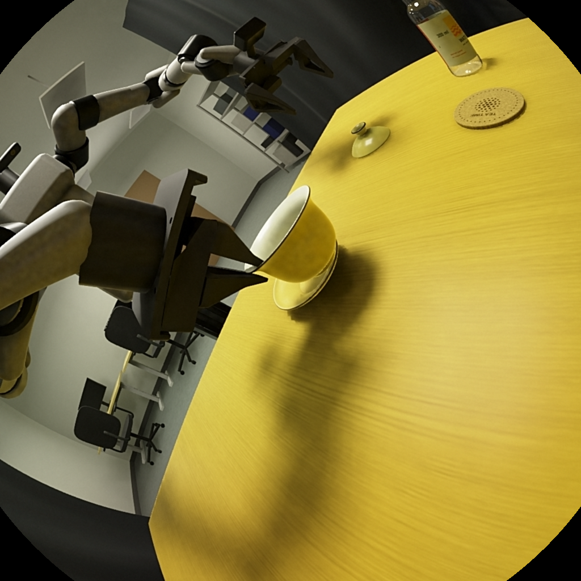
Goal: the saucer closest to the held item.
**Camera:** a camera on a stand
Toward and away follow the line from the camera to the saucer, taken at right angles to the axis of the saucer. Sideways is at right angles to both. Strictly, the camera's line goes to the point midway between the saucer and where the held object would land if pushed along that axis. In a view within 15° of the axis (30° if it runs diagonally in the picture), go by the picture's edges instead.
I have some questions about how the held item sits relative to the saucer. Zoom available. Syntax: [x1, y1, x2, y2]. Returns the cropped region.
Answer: [190, 130, 450, 390]
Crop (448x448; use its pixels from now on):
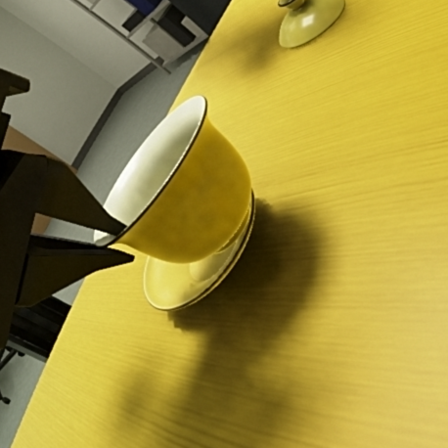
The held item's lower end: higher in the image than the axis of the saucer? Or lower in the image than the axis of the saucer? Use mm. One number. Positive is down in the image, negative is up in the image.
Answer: -17.5
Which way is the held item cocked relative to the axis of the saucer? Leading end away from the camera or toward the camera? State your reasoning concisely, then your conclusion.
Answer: If it were straight, the held item would be seen about 58° from end-on
It's seen about 64° from end-on
Its rear end leans 64 - 58 = 6° away from the camera, so its leading end points toward the camera
So: Toward
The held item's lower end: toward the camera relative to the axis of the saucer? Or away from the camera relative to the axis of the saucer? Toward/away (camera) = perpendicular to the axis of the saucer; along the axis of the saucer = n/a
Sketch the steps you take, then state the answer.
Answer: Leading end at (228, 227), saucer at (193, 238)
Gap along the axis ≈ 4.1 mm
Pushed straight in, it lands at (233, 231)
Its miss has a component of 28.4 px toward the camera
Scale that way ≈ 0.88 px/mm
Offset = 28.4 / 0.88 = 32.3 mm
So: Toward
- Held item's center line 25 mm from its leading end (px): (193, 202)
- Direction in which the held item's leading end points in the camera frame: [0.79, 0.47, 0.39]
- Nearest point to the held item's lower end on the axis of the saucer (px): (188, 235)
